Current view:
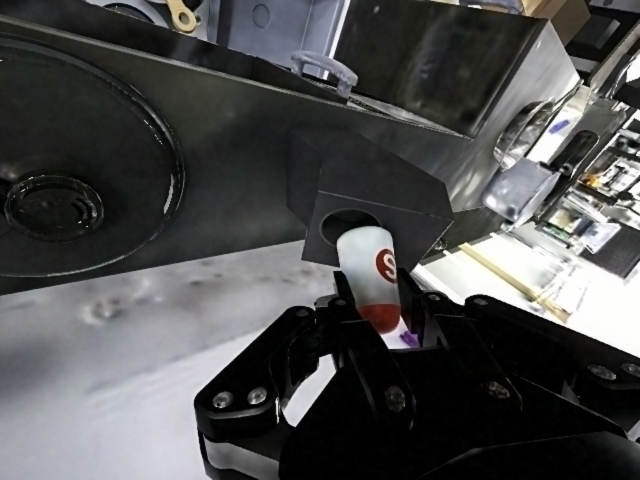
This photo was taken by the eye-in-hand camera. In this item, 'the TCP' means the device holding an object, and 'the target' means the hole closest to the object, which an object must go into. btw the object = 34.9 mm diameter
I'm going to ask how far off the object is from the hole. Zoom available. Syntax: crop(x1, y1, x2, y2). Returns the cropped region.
crop(270, 170, 460, 360)
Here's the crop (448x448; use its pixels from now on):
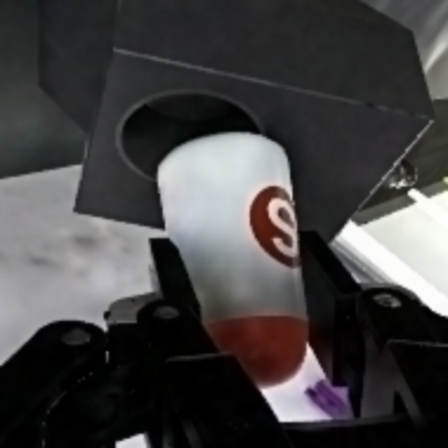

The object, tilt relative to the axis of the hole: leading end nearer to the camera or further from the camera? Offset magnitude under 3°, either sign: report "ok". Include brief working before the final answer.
If it were straight, the object would be seen about 50° from end-on
It's seen about 64° from end-on
Its back end leans 64 - 50 = 14° further from the camera, so its leading end points nearer to the camera
So: nearer

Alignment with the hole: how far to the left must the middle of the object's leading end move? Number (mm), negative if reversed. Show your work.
Leading end at [220, 159], hole at [190, 143]
Gap along the axis ≈ 6.9 mm
Pushed straight in, it lands at [220, 140]
Its miss has a component of 30.2 px to the right
Scale that way ≈ 3.61 px/mm
Offset = 30.2 / 3.61 = 8.4 mm
So: 8.4

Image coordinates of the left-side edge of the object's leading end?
[159, 165]

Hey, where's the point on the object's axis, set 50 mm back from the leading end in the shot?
[247, 346]

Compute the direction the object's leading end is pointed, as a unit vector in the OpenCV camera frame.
[-0.06, -0.89, 0.45]

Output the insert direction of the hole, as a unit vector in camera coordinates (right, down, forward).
[0.11, -0.77, 0.63]

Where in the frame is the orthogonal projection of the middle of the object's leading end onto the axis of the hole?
[189, 162]
